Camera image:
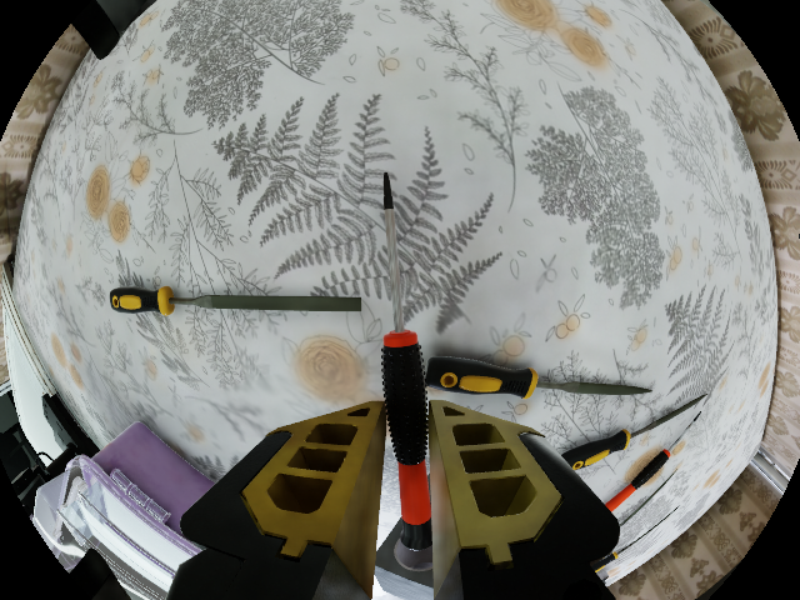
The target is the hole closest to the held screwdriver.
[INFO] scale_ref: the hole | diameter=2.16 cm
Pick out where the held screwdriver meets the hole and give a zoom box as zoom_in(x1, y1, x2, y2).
zoom_in(360, 440, 520, 600)
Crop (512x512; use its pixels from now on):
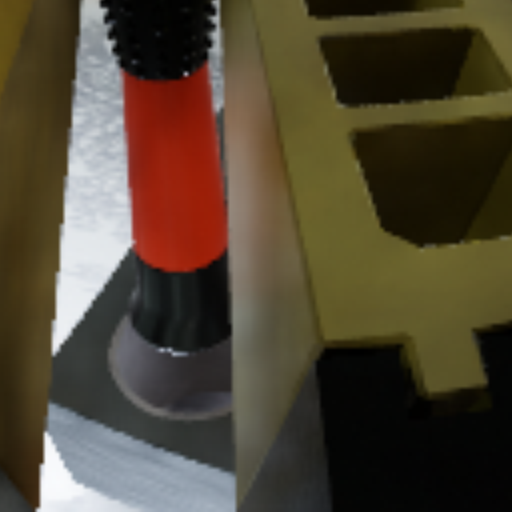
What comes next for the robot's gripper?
Tilt the held screwdriver's back end 2 degrees to the left and 9 degrees toward the viewer, pivoting on its leading end. Then slide it straight in.
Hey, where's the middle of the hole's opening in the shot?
[193, 350]
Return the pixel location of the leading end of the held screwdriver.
[188, 315]
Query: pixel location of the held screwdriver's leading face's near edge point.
[195, 357]
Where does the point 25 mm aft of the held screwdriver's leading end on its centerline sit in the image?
[176, 198]
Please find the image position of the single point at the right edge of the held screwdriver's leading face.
[245, 307]
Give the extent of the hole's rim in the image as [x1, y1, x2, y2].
[117, 291, 270, 413]
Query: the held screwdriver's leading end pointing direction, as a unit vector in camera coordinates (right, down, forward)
[0.09, 0.99, 0.09]
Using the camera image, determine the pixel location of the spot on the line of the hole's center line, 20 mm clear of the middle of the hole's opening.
[183, 286]
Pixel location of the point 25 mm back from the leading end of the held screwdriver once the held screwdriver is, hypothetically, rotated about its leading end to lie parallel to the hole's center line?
[172, 222]
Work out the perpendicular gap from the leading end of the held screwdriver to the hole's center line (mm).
2
